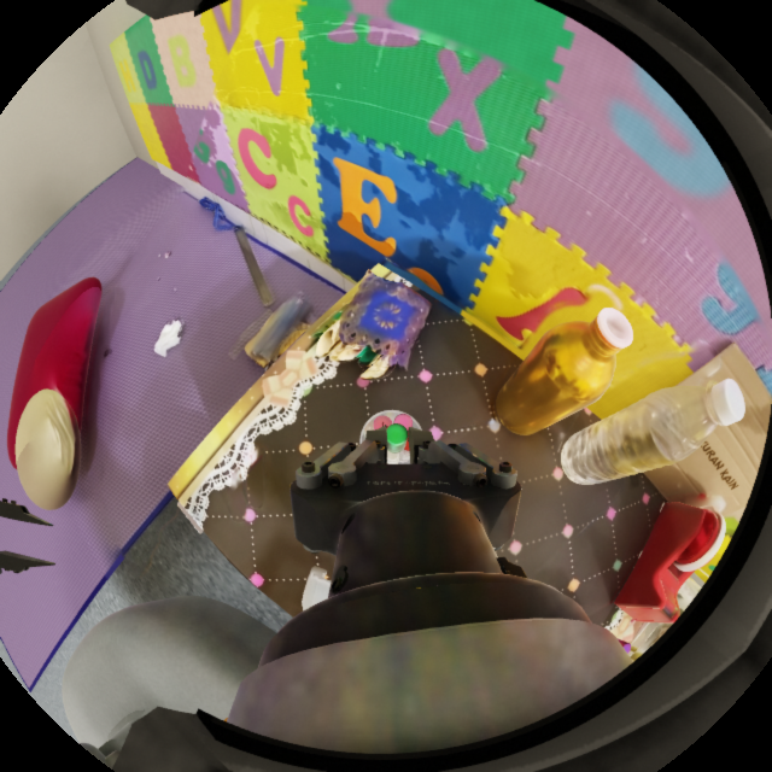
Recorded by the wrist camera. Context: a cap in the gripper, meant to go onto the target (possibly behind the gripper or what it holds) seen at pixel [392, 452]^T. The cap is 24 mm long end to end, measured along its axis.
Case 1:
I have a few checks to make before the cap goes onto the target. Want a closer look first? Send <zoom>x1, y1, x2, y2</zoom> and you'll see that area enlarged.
<zoom>300, 370, 430, 500</zoom>
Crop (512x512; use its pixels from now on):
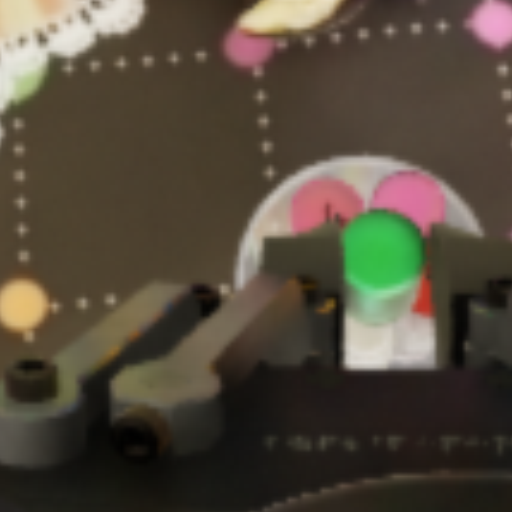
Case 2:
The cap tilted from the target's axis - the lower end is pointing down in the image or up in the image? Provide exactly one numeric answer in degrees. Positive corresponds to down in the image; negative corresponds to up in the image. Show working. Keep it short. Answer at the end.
Lower end at (376,286)
20 mm back along its center line: (381,255)
If it were straight, that would be at (382,263)
The difference has a component of 8.3 px up in the image
At about 5.39 px/mm, that's 8.3 / 5.39 = 1.5 mm
Its rear end leans asin(1.5 / 20) = 4° that way, so its lower end points down in the image
Answer: 4
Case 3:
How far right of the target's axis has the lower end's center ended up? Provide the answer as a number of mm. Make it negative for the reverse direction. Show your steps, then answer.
Lower end at (376,286), target at (367,322)
Gap along the axis ≈ 30.6 mm
Pushed straight on, it lands at (368,314)
Its miss has a component of 1.5 px right
Scale that way ≈ 4.63 px/mm
Offset = 1.5 / 4.63 = 0.3 mm
Answer: 0.3
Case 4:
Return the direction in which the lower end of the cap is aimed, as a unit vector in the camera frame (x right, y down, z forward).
[-0.02, 0.44, 0.90]
